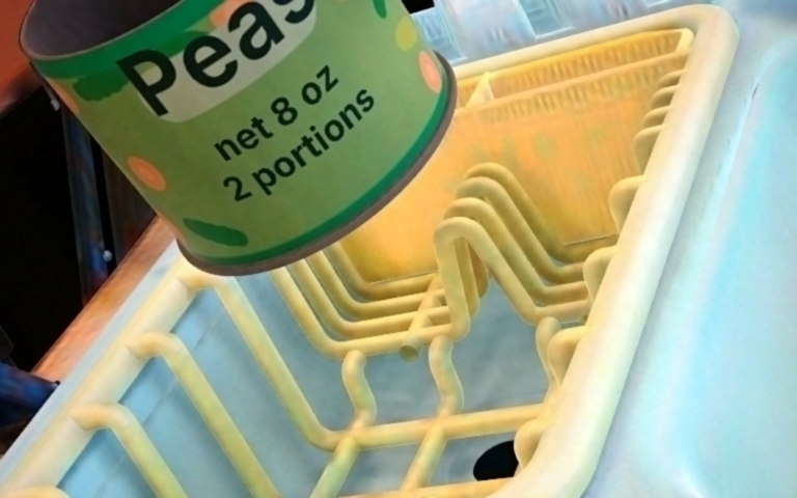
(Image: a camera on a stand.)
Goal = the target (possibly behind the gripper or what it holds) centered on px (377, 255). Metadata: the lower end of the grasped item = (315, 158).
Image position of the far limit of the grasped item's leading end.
(281, 98)

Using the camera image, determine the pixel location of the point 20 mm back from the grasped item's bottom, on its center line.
(262, 85)

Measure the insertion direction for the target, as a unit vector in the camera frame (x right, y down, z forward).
[0.42, 0.81, 0.42]

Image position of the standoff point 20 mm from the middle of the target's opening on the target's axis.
(335, 176)

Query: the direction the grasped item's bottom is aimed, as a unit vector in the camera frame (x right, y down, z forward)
[0.50, 0.69, 0.53]

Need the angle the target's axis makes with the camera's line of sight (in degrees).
65

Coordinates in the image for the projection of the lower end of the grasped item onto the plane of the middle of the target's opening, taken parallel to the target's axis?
(369, 259)

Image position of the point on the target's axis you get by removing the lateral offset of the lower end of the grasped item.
(323, 153)

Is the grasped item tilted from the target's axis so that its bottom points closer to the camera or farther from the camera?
farther

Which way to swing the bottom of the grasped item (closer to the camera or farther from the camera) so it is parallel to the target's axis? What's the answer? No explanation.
closer

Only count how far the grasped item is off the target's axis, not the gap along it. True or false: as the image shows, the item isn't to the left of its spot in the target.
False

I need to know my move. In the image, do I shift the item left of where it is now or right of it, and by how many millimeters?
Right of it, 2.0 mm

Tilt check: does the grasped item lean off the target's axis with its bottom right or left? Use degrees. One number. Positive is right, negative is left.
7
